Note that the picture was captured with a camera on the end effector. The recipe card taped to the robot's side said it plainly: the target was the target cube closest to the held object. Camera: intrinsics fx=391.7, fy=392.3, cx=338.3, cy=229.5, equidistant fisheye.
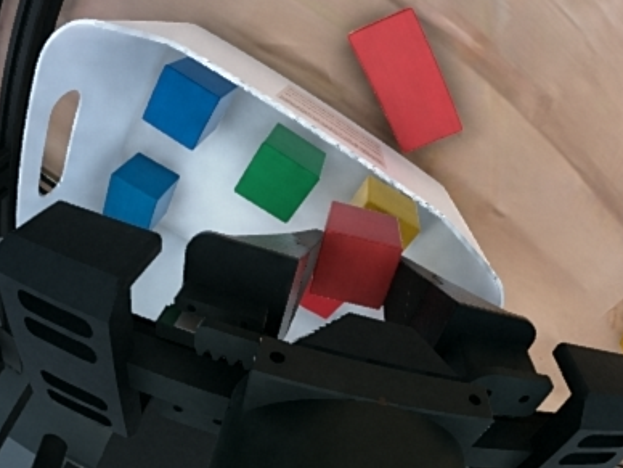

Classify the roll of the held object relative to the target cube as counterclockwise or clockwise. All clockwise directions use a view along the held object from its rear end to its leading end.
Counterclockwise
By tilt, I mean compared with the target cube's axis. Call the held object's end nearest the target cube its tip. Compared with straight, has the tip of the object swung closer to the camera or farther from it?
farther
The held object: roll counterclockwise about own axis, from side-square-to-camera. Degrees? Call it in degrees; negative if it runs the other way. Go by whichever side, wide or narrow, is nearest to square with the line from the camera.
-13
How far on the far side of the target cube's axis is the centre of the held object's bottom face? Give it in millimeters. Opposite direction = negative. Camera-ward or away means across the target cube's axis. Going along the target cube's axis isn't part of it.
-6.6
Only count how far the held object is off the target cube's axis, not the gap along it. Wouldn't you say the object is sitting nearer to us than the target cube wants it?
Yes
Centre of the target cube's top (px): [377, 239]
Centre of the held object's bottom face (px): [356, 237]
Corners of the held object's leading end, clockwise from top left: [331, 198], [398, 216], [378, 272], [316, 257]
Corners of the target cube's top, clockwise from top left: [368, 200], [422, 231], [386, 273], [334, 246]
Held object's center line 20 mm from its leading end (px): [355, 259]
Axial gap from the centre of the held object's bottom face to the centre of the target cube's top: 9.0 mm
